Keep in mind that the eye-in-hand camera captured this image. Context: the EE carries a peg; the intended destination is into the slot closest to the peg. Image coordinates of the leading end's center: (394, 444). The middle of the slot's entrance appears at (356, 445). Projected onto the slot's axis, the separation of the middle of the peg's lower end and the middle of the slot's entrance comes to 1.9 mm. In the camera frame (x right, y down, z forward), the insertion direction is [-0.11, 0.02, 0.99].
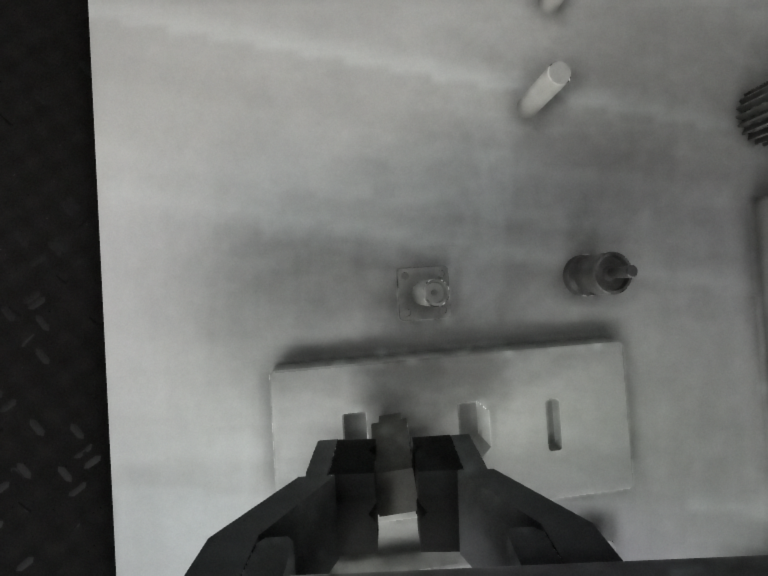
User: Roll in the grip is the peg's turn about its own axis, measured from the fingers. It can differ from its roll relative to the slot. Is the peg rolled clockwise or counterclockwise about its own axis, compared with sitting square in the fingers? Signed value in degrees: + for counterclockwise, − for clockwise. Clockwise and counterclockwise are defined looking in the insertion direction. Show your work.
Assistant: Across its leading end, its midline runs from (383, 446) to (405, 442)
Square in the fingers, that would run from (383, 444) to (406, 443)
So it's rolled about 7° counterclockwise
So: 7
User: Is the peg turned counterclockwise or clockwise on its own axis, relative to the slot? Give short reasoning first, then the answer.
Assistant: Across its leading end, its midline runs from (383, 446) to (405, 442)
Matched to the slot, that would run from (383, 444) to (406, 443)
So it's rolled about 6° counterclockwise
So: counterclockwise
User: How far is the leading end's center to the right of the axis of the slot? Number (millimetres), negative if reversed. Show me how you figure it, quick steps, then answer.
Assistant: Leading end at (394, 444), slot at (356, 445)
Gap along the axis ≈ 1.9 mm
Pushed straight in, it lands at (394, 441)
Its miss has a component of 37.7 px right
Scale that way ≈ 3.27 px/mm
Offset = 37.7 / 3.27 = 11.5 mm
So: 11.5
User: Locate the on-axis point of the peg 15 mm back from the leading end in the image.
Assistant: (395, 469)
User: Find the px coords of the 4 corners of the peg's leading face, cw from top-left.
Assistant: (379, 415), (400, 412), (411, 472), (388, 476)
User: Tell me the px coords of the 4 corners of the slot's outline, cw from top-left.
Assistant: (342, 414), (366, 411), (370, 475), (345, 478)
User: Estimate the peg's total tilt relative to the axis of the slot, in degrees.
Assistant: 7
